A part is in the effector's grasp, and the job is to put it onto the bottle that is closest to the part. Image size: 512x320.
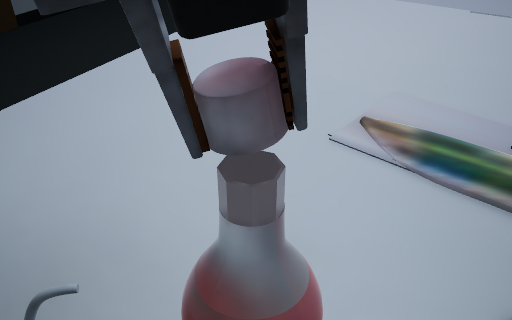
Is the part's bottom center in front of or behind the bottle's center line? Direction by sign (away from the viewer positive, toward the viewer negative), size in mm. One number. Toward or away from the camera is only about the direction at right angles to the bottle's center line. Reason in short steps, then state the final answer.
Bottom at [246, 129], bottle at [251, 166]
Gap along the axis ≈ 8.4 mm
Pushed straight on, it lands at [246, 149]
Its miss has a component of 17.9 px away from the viewer
Scale that way ≈ 1.5 px/mm
Offset = 17.9 / 1.5 = 11.9 mm
Answer: 11.9
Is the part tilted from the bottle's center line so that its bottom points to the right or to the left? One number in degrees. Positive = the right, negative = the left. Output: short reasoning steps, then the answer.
Bottom at [246, 129]
20 mm back along its center line: [235, 81]
If it were straight, that would be at [245, 79]
The difference has a component of 10.6 px to the left
At about 2.91 px/mm, that's 10.6 / 2.91 = 3.6 mm
Its rear end leans asin(3.6 / 20) = 10° that way, so its bottom points to the right
Answer: 10
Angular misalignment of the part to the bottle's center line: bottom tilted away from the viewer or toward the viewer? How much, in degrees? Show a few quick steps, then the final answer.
Bottom at [246, 129]
20 mm back along its center line: [235, 81]
If it were straight, that would be at [245, 79]
The difference has a component of 0.8 px toward the viewer
At about 1.21 px/mm, that's 0.8 / 1.21 = 0.7 mm
Its rear end leans asin(0.7 / 20) = 2° that way, so its bottom points away from the viewer
Answer: away, 2 degrees
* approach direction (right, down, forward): [0.00, 0.83, 0.56]
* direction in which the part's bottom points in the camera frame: [0.19, 0.79, 0.58]
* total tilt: 11 degrees
